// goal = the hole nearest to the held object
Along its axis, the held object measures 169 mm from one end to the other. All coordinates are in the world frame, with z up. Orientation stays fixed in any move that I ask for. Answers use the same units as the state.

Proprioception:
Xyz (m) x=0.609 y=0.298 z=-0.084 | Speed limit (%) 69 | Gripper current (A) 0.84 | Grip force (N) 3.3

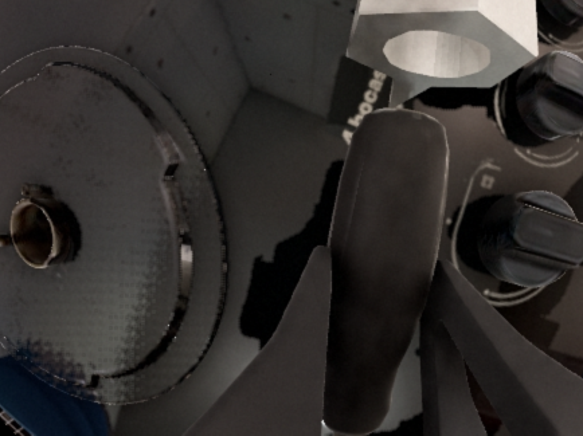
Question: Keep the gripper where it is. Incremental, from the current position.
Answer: x=0.000 y=0.000 z=0.000
